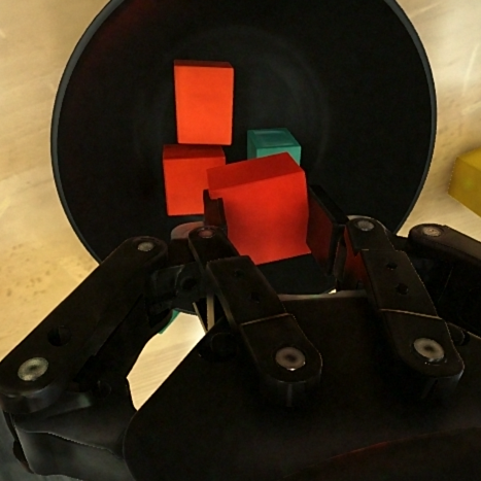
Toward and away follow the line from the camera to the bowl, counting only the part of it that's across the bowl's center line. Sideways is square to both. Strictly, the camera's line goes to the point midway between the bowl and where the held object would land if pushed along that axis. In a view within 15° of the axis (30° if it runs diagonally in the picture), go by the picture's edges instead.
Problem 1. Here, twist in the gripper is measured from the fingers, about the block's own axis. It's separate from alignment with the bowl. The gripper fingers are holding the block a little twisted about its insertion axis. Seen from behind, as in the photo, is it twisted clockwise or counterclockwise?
Counterclockwise
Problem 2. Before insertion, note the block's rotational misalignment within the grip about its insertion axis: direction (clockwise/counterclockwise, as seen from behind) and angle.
Counterclockwise, 12°
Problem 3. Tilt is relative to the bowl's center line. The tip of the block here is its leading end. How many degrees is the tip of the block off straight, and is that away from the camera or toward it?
4°, away from the camera
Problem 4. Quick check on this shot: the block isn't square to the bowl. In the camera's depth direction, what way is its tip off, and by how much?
Away from the camera, 4°
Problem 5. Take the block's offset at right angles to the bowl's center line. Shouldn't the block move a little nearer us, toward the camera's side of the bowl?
Yes
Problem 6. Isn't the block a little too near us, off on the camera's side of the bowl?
No
